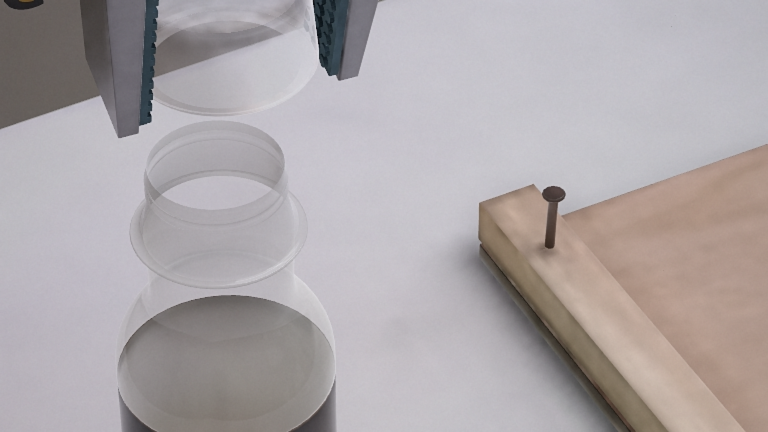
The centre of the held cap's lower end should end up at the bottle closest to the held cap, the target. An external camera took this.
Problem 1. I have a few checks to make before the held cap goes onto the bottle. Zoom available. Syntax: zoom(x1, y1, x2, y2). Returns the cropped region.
zoom(110, 0, 510, 400)
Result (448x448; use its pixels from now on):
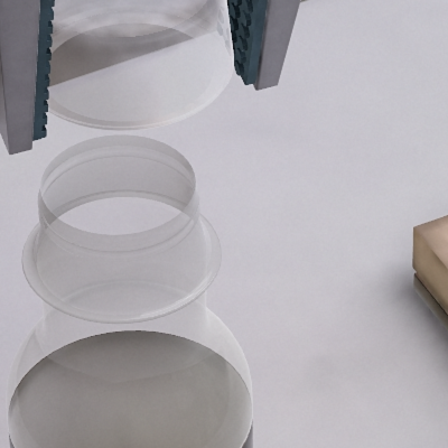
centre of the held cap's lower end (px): (128, 71)
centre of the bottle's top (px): (118, 195)
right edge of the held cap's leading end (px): (234, 65)
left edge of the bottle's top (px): (36, 199)
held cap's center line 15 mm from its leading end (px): (124, 8)
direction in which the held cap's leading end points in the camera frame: [0.02, 0.79, 0.62]
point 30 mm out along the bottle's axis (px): (112, 81)
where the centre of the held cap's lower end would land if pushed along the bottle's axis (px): (134, 206)
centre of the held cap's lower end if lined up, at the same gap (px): (111, 60)
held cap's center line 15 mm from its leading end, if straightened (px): (125, 11)
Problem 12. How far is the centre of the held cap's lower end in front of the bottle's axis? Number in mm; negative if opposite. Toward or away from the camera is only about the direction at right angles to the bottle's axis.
+3.7
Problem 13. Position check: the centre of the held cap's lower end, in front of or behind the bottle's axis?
in front
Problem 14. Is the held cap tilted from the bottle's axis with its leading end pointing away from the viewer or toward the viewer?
toward
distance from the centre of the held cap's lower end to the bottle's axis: 4.9 mm
